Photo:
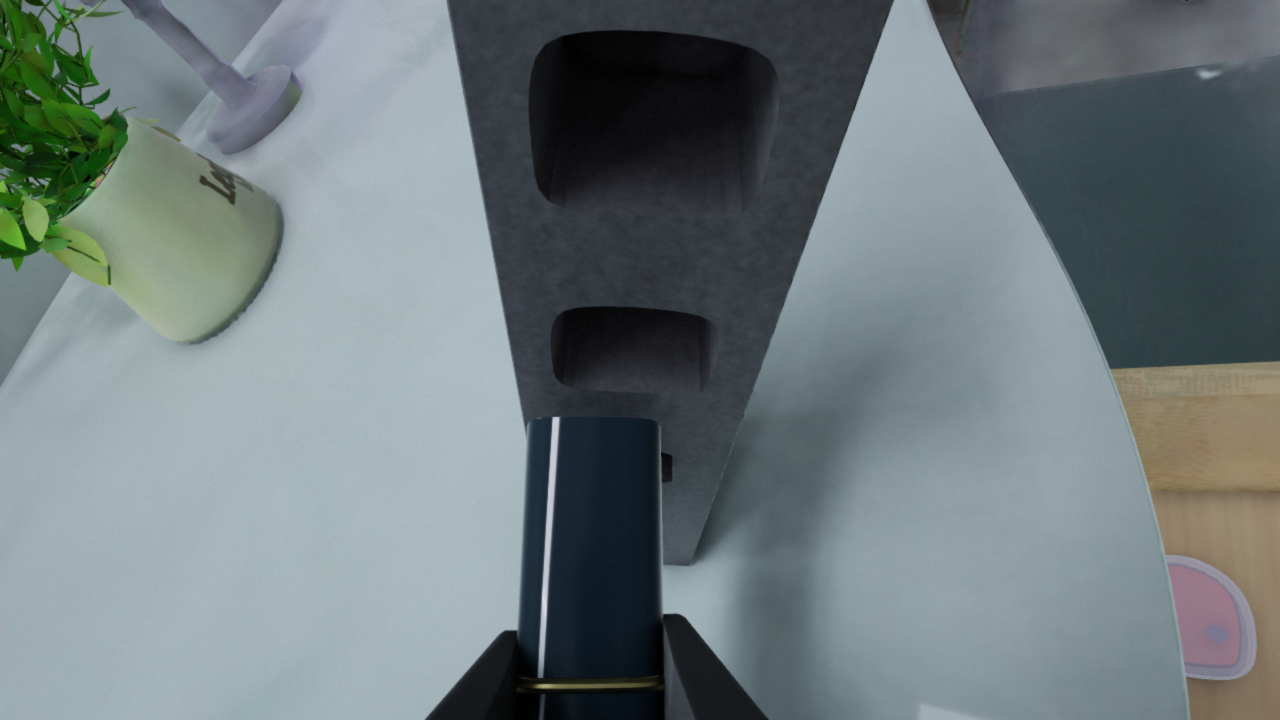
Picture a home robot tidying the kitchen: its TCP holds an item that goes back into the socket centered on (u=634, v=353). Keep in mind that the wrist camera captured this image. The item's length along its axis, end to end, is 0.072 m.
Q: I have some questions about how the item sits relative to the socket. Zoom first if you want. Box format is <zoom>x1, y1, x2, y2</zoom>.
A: <zoom>430, 80, 1070, 720</zoom>
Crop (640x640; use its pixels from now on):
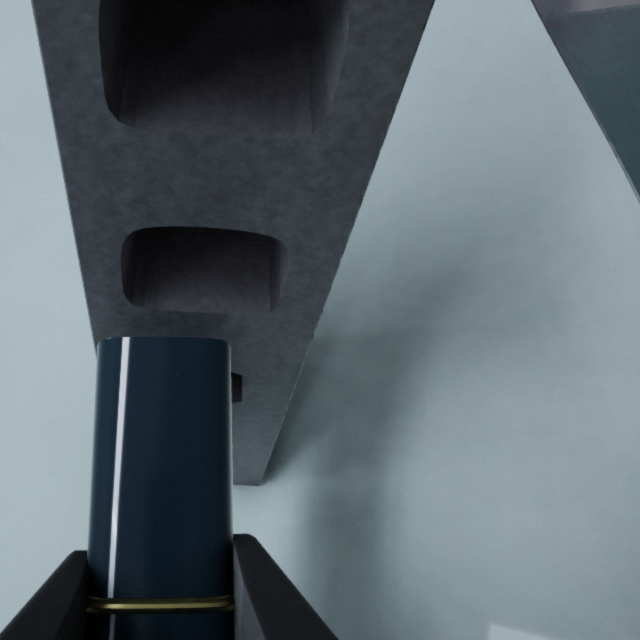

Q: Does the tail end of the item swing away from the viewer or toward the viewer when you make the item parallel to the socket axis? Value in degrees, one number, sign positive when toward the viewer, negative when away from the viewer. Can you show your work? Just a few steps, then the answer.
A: If it were straight, the item would be seen about 62° from end-on
It's seen about 77° from end-on
Its tail end leans 77 - 62 = 15° away from the viewer, so its leading end points toward the viewer
Answer: 15

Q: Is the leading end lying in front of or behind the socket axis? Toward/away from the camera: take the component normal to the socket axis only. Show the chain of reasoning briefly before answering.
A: Leading end at (164, 348), socket at (204, 273)
Gap along the axis ≈ 6.1 mm
Pushed straight in, it lands at (167, 316)
Its miss has a component of 44.7 px away from the viewer
Scale that way ≈ 3.35 px/mm
Offset = 44.7 / 3.35 = 13.3 mm
Answer: Behind
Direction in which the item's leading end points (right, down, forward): [0.00, -0.95, 0.33]
